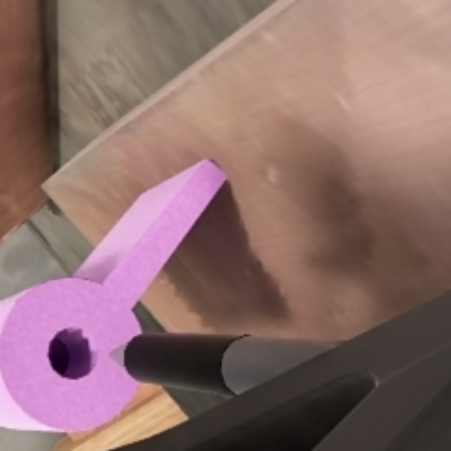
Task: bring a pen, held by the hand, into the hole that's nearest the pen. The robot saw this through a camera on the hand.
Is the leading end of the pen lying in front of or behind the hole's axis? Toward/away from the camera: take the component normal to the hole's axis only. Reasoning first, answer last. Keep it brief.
Leading end at (110, 354), hole at (73, 353)
Gap along the axis ≈ 19.1 mm
Pushed straight in, it lands at (79, 360)
Its miss has a component of 4.8 px away from the viewer
Scale that way ≈ 5.6 px/mm
Offset = 4.8 / 5.6 = 0.9 mm
Final answer: Behind

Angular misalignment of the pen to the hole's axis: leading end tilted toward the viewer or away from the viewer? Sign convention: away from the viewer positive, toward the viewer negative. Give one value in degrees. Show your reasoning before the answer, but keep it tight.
If it were straight, the pen would be seen about 17° from end-on
It's seen about 22° from end-on
Its tail end leans 22 - 17 = 5° away from the viewer, so its leading end points toward the viewer
Final answer: -5

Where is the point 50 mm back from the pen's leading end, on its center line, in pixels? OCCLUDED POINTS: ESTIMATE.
(268, 368)

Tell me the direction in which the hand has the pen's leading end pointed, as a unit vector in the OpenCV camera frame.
[-0.39, 0.07, 0.92]
